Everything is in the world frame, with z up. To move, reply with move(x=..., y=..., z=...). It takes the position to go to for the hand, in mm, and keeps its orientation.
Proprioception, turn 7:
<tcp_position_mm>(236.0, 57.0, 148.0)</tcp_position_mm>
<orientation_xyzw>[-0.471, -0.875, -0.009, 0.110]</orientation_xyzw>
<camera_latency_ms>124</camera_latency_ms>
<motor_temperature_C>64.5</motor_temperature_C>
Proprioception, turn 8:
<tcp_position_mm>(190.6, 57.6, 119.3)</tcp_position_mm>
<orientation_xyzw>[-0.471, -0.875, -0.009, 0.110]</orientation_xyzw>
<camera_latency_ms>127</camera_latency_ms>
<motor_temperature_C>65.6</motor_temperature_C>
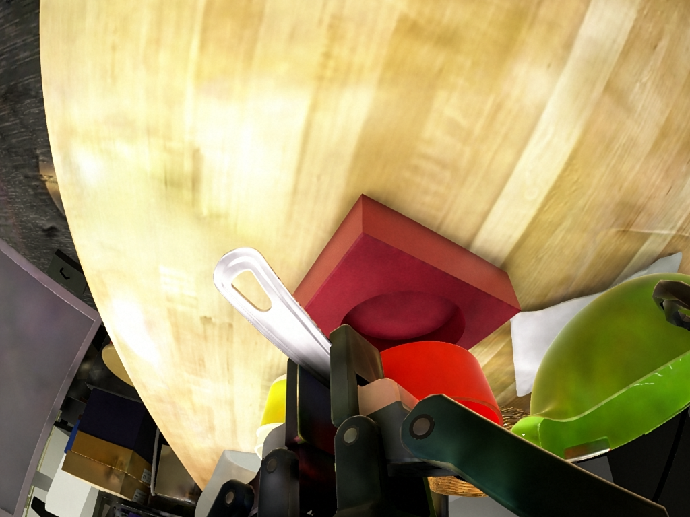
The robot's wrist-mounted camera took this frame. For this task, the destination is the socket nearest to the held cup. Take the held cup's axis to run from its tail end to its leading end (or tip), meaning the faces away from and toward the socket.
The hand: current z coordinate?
119.3
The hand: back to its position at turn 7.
move(x=236.0, y=57.0, z=148.0)
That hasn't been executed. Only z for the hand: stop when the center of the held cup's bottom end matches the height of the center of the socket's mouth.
move(x=190.6, y=57.6, z=83.0)
